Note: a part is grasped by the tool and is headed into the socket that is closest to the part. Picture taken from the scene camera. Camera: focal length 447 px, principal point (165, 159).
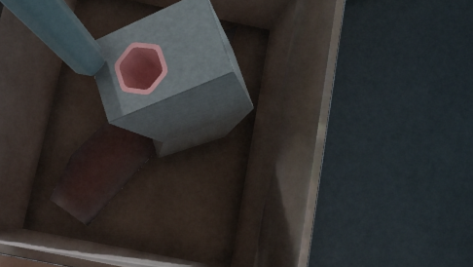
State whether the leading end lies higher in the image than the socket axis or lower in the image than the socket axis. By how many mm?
2.5 mm higher
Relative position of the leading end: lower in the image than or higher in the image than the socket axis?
higher
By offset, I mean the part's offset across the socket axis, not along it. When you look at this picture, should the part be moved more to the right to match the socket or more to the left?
right
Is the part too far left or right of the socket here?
left
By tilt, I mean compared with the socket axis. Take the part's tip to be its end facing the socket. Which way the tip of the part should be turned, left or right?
It should be turned to the right.
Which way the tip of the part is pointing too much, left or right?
It points too much to the left.
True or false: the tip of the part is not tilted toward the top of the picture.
True
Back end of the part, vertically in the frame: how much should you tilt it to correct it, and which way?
5.5°, down
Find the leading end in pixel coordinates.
(88, 60)
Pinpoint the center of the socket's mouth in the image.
(140, 68)
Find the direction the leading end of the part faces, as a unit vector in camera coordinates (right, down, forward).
[0.18, 0.16, 0.97]
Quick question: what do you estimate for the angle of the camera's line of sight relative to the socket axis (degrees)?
25.1
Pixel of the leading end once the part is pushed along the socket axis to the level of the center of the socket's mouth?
(92, 62)
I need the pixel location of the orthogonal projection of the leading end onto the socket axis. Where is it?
(137, 65)
